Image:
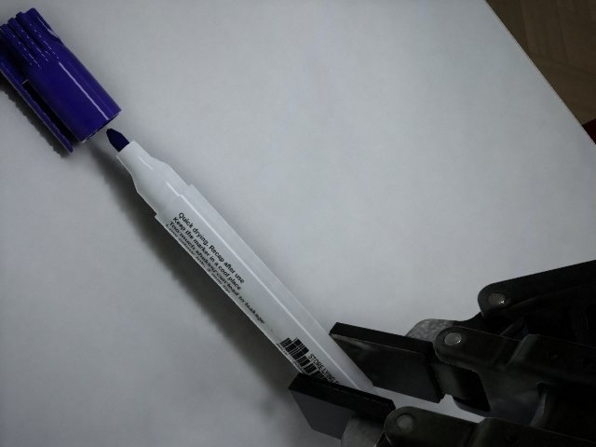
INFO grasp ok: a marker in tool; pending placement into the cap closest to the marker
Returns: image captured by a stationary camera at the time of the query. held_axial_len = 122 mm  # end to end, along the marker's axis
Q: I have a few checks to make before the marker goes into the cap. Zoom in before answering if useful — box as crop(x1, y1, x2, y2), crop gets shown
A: crop(60, 80, 190, 210)
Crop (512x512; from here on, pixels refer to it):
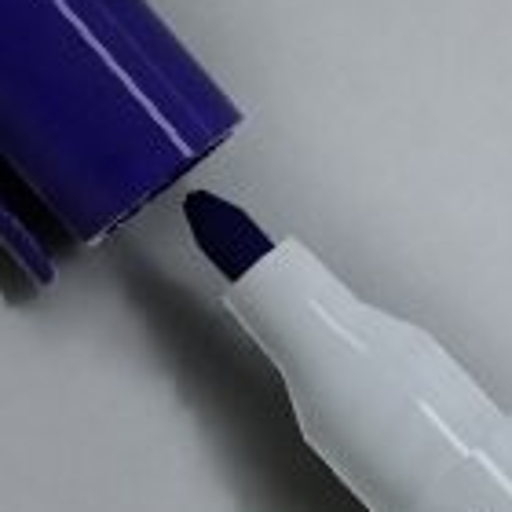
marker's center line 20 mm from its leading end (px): [370, 390]
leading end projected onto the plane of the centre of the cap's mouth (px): [174, 177]
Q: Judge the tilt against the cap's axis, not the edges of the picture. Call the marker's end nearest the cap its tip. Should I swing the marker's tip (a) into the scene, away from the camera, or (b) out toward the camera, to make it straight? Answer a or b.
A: b
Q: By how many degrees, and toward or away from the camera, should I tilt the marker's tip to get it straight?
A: 4.7 degrees, toward the camera.
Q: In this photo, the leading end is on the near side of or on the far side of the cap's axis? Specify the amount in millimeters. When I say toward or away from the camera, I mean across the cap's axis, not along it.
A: Can't tell exactly from this view: somewhere between 27 mm to the near side and 1 mm to the far side. A closer look or another angle would help.
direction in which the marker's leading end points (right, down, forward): [-0.66, -0.74, -0.17]
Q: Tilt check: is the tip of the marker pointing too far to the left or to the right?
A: left
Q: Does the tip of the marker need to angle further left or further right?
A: Further right
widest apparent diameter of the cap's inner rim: 174 px
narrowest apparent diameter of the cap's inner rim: 8 px
